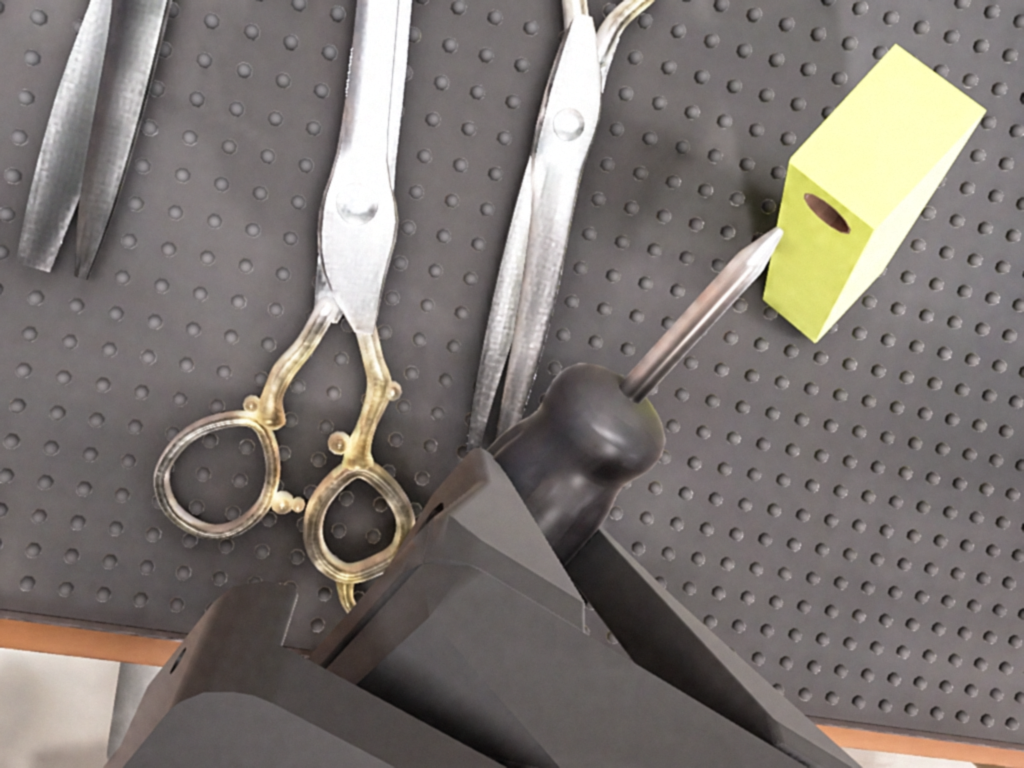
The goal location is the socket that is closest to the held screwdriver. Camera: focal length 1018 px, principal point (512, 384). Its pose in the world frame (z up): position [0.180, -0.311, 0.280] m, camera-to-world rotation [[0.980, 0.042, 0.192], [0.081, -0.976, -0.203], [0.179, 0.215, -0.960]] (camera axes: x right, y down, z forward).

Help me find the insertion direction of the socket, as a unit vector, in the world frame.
[0.62, 0.78, 0.00]
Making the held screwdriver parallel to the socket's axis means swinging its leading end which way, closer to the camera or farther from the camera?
Farther
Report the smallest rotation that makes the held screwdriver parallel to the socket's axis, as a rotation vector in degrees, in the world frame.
[-15, 12, -8]
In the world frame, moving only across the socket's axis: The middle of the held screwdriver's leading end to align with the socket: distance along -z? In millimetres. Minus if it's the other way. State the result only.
-4.8
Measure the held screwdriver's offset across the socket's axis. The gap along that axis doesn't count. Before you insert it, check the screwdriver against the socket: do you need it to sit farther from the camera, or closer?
Closer
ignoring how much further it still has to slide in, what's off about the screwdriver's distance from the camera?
it's too far
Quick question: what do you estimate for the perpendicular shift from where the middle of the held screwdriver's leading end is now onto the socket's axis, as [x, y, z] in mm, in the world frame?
[1.6, -1.3, 4.8]
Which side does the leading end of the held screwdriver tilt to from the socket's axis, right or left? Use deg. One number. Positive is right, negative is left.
0
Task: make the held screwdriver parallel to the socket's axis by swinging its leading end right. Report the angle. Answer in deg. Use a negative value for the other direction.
0
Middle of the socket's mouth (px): (826, 213)
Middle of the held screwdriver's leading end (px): (780, 228)
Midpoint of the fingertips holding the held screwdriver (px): (515, 507)
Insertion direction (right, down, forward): [0.68, -0.74, -0.04]
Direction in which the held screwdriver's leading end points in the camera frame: [0.60, -0.70, -0.38]
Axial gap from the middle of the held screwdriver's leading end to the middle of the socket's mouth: 5.4 mm
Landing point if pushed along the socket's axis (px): (804, 203)
